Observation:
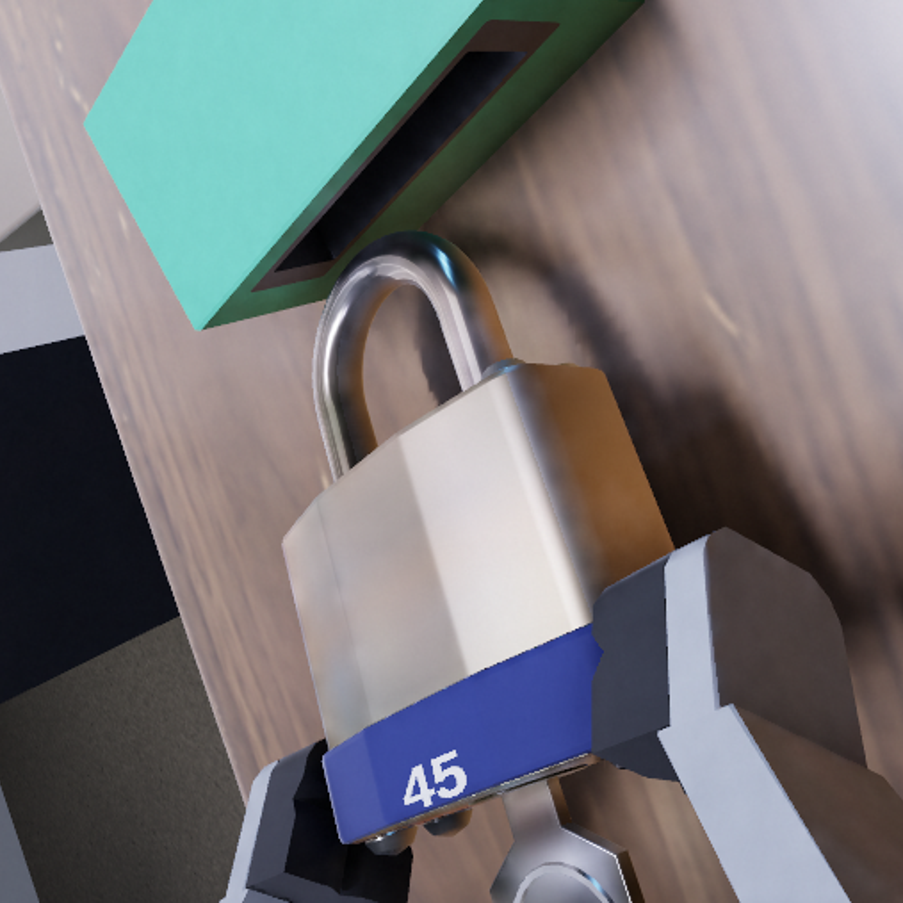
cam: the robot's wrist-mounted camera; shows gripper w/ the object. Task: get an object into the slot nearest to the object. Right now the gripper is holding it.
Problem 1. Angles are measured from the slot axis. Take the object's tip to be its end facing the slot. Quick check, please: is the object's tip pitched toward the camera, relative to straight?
No
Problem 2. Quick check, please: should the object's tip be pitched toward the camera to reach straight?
Yes
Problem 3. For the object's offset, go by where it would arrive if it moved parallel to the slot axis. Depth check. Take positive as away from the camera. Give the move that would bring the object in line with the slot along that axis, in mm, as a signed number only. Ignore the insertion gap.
-15.2
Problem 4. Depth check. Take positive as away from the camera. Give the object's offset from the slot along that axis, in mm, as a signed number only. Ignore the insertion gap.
+15.2
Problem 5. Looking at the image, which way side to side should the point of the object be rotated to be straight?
Left
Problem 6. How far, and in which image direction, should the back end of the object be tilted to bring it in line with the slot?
11° to the right
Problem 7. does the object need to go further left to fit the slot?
no
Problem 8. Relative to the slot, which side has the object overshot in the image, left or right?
Left
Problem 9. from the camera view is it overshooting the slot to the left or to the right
to the left
